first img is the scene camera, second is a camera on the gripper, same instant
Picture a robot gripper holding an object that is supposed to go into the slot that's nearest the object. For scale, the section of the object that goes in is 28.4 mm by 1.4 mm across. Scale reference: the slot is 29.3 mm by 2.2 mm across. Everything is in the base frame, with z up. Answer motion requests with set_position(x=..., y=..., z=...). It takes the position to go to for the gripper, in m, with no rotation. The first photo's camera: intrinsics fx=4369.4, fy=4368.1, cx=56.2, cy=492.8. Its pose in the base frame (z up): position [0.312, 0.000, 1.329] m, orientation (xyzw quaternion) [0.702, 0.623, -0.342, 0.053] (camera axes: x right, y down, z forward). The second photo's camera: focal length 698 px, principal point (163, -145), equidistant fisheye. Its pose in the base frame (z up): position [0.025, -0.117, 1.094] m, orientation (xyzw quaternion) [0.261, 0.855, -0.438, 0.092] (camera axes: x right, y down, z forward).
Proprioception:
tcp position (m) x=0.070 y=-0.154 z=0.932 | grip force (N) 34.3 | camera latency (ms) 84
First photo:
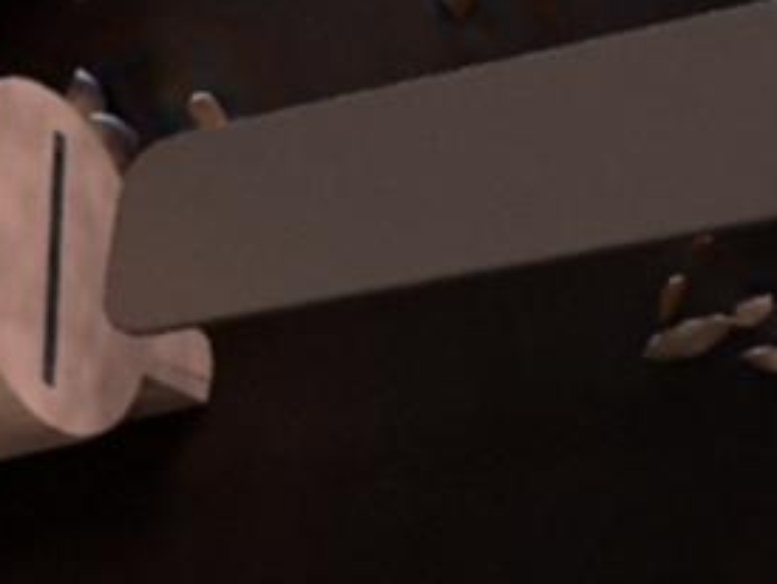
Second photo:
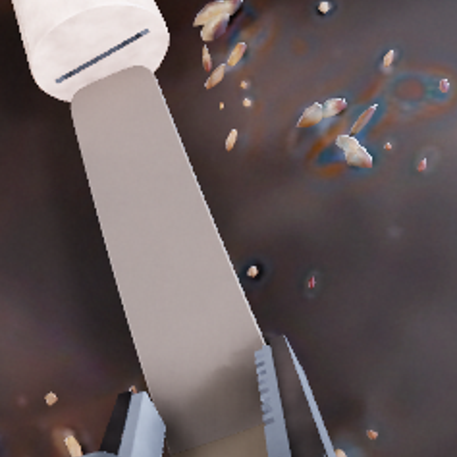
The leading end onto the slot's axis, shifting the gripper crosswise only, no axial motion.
set_position(x=0.069, y=-0.154, z=0.932)
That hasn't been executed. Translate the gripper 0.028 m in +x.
set_position(x=0.098, y=-0.154, z=0.932)
